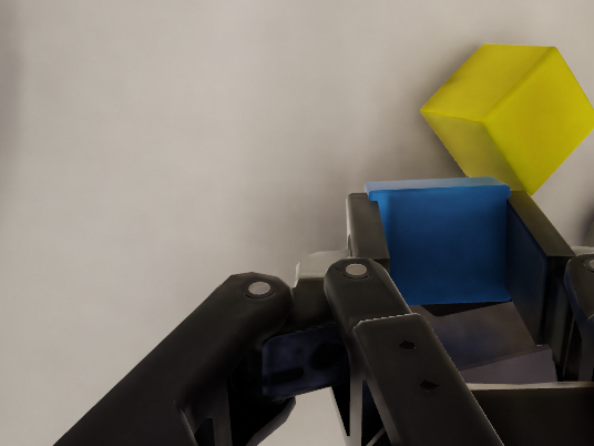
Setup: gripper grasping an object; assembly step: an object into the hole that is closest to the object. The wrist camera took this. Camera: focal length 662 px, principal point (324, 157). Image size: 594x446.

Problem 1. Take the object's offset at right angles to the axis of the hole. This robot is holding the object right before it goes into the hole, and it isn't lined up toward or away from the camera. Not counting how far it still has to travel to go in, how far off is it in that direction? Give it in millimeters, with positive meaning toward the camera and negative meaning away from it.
+25 mm

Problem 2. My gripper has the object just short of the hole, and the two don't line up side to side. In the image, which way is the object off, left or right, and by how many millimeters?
Left, 11 mm

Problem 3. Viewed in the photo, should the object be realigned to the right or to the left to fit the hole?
Right

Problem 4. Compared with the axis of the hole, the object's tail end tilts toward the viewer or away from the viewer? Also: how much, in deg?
Away, 4°

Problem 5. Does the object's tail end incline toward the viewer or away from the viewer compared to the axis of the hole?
Away

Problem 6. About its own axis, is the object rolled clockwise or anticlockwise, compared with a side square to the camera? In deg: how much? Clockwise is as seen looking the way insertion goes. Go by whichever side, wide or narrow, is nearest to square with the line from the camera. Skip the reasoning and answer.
Anticlockwise, 10°

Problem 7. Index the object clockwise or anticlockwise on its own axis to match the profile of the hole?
Anticlockwise

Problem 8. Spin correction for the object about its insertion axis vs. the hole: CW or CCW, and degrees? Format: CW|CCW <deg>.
CCW 19
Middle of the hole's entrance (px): (476, 292)
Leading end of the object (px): (436, 294)
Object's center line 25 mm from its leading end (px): (434, 200)
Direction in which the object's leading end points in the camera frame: [0.04, 0.99, 0.12]
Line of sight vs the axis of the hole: 67°

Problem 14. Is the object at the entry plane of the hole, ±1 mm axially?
No
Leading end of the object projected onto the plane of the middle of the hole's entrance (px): (436, 328)
